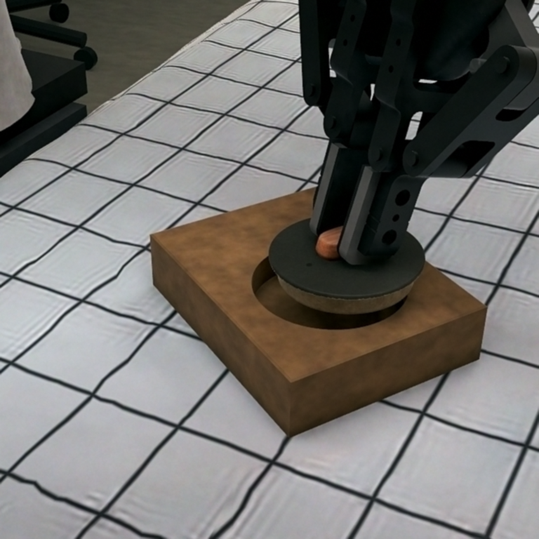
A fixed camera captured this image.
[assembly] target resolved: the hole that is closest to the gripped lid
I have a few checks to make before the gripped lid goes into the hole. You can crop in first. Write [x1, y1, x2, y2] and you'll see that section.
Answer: [180, 150, 470, 440]
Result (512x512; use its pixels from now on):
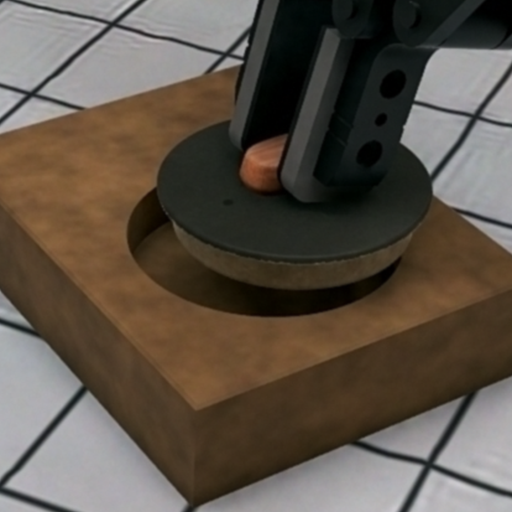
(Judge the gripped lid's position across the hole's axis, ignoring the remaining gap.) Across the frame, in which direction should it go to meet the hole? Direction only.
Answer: left
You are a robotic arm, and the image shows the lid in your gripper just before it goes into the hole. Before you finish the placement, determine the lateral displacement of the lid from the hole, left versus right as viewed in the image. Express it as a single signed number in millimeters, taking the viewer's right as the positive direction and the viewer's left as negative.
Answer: +5.9 mm
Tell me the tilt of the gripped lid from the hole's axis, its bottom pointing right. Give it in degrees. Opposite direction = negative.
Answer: 1
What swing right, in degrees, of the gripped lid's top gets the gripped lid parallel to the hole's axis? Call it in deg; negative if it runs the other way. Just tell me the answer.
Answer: 1
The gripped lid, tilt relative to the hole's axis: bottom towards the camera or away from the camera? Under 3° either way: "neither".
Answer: neither
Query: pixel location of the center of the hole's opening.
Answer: (264, 233)
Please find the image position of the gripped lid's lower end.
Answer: (292, 223)
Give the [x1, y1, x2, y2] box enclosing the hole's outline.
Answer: [126, 160, 403, 317]
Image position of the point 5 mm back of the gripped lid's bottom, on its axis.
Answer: (293, 204)
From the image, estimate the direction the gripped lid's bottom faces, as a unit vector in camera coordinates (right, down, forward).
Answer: [0.00, 0.84, 0.54]
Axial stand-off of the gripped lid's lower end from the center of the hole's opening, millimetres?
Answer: 3.1 mm
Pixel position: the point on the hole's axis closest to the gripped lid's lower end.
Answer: (265, 222)
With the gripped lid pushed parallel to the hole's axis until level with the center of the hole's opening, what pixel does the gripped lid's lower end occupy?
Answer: (291, 234)
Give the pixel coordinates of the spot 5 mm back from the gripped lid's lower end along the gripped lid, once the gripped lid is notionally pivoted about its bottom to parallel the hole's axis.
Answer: (293, 204)
